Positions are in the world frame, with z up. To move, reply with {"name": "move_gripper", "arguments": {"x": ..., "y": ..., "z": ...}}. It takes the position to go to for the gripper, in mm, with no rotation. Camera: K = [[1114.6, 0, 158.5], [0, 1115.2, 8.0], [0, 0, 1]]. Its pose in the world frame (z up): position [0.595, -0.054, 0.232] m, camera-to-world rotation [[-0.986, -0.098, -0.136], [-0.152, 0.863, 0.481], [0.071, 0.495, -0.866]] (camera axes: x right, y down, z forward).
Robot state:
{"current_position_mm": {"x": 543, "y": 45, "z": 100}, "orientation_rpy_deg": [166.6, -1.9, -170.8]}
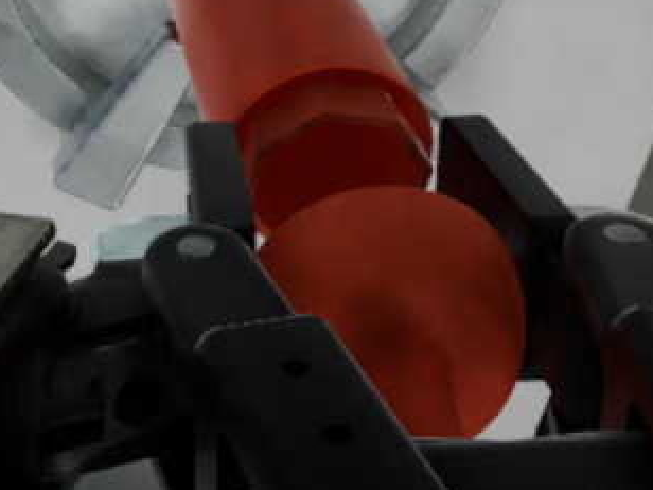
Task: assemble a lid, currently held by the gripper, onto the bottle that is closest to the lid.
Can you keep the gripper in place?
{"name": "move_gripper", "arguments": {"x": 543, "y": 45, "z": 100}}
